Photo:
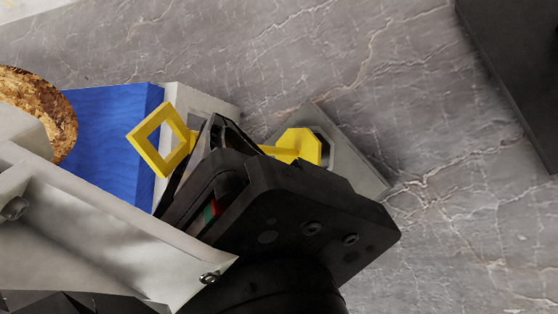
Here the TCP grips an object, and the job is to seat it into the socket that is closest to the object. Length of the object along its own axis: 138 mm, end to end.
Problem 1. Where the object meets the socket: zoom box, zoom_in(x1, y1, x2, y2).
zoom_in(110, 20, 370, 280)
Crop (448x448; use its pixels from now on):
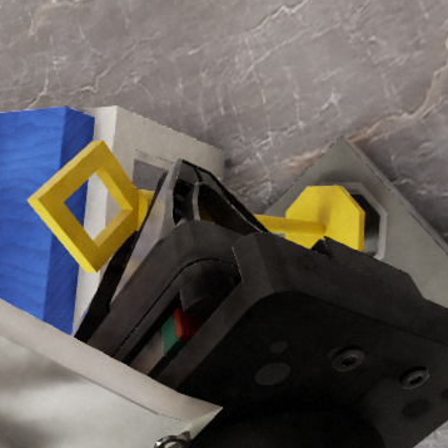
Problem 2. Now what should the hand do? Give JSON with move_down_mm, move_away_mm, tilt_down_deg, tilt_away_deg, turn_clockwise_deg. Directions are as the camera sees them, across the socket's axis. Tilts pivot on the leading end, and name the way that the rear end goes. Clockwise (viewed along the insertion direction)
{"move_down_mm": -0.1, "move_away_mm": -3.1, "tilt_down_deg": -5, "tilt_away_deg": -7, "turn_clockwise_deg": 0}
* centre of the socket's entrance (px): [336, 232]
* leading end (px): [326, 229]
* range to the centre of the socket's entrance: 25.6 cm
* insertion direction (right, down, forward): [0.45, 0.10, 0.89]
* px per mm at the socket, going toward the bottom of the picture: 2.2
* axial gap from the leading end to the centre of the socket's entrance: 0.49 cm
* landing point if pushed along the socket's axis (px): [330, 231]
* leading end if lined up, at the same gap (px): [332, 231]
